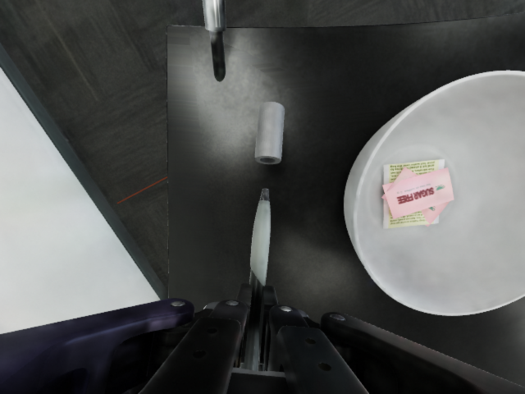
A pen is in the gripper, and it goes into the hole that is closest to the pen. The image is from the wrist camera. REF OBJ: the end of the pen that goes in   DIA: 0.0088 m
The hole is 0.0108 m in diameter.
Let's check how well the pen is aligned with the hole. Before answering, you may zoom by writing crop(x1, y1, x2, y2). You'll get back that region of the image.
crop(190, 120, 320, 250)
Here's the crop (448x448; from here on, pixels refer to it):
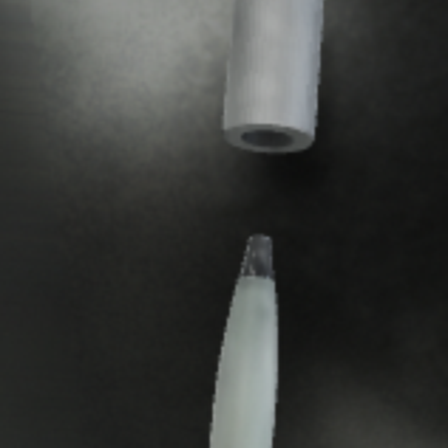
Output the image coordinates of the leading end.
(260, 237)
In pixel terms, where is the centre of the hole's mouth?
(267, 139)
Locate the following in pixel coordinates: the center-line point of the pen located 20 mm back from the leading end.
(250, 343)
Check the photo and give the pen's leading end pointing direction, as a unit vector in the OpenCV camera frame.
[0.09, -0.97, 0.24]
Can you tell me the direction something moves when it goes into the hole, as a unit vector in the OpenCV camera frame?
[0.08, -0.99, 0.13]
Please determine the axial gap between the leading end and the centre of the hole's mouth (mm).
21.1
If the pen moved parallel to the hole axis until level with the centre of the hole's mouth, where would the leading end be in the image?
(268, 129)
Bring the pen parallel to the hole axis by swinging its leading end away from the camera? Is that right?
No
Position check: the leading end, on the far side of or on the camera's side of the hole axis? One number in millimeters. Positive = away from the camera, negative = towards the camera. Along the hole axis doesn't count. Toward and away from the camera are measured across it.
-5.7
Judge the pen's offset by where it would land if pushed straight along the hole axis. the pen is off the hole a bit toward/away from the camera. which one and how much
toward, 5.7 mm
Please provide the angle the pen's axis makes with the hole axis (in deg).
6.2
